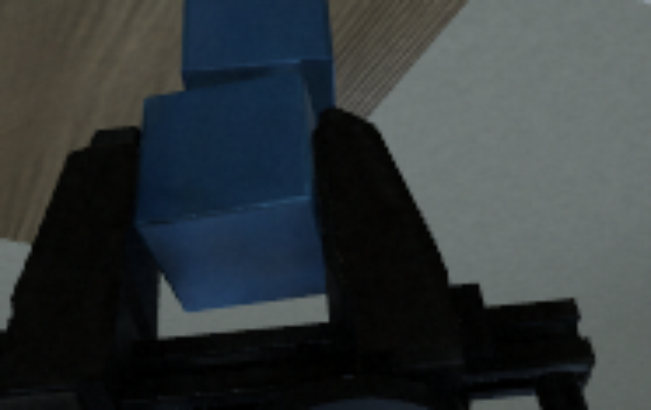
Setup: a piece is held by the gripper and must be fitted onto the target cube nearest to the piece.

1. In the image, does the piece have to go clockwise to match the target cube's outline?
Yes.
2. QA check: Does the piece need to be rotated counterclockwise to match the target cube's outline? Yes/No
No
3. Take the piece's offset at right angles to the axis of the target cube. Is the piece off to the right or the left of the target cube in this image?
The left
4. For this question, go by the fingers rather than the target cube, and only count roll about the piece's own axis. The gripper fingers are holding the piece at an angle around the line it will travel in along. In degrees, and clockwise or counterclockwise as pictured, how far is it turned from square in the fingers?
6.7 degrees, counterclockwise
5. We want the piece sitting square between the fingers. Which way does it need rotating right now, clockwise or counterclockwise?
It needs rotating clockwise, by 6.7°.
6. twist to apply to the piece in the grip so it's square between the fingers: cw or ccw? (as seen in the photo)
cw
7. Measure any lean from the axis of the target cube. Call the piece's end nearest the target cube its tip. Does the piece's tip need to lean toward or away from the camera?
It needs to lean toward the camera.
